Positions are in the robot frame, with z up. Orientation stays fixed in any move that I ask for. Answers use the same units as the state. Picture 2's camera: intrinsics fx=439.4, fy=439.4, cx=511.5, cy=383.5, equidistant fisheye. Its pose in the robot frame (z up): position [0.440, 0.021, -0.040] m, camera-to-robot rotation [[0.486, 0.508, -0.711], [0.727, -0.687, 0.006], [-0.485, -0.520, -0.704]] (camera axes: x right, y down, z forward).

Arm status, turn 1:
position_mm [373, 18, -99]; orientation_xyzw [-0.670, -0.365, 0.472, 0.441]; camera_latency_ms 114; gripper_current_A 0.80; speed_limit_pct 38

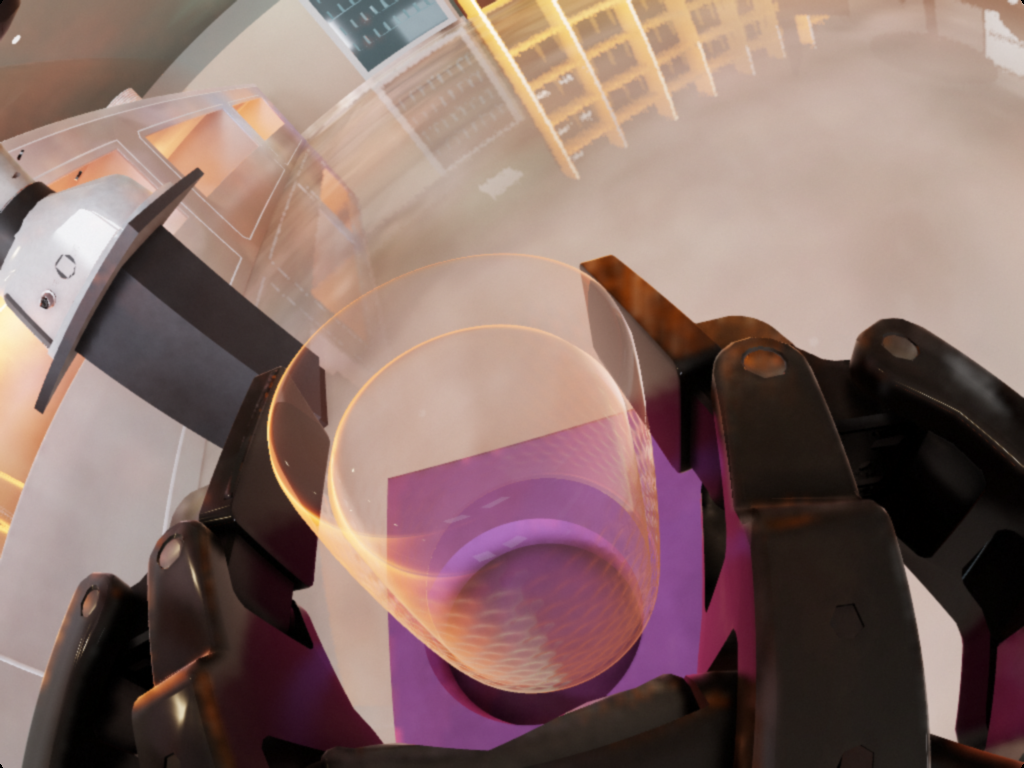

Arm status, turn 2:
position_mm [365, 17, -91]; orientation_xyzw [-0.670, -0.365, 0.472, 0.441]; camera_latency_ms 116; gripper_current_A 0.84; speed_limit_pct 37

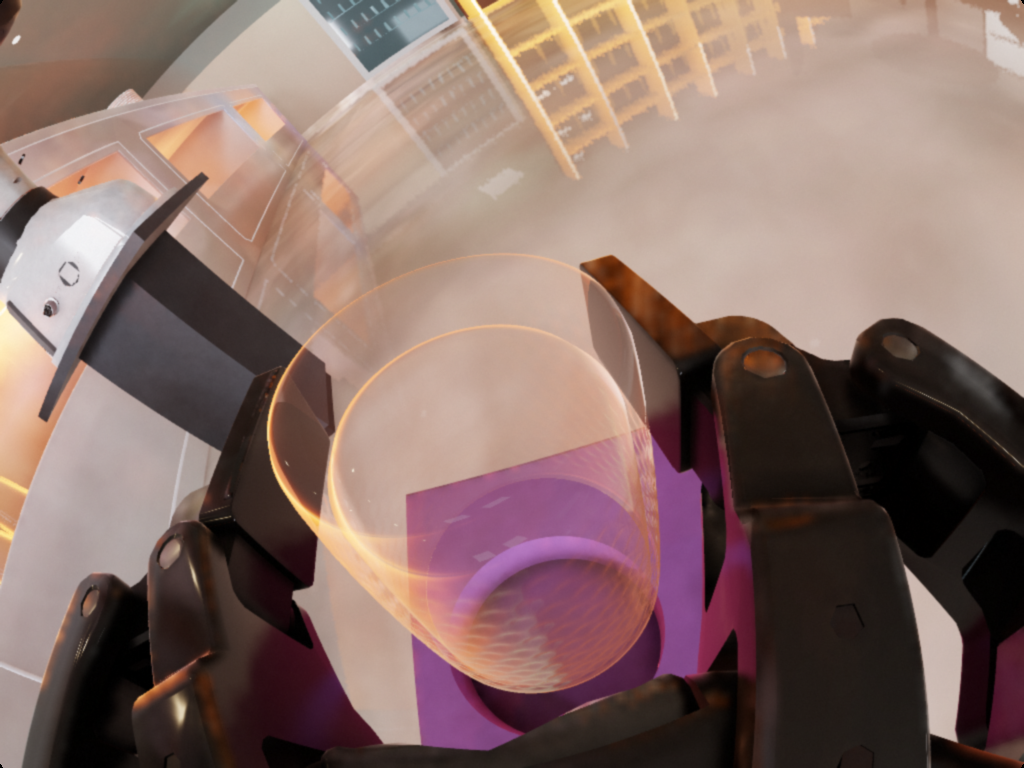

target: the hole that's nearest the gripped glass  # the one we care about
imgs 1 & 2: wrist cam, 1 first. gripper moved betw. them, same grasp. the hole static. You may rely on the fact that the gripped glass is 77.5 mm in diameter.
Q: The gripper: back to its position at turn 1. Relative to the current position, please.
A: [8, 1, -8]

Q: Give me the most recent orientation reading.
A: [-0.670, -0.365, 0.472, 0.441]
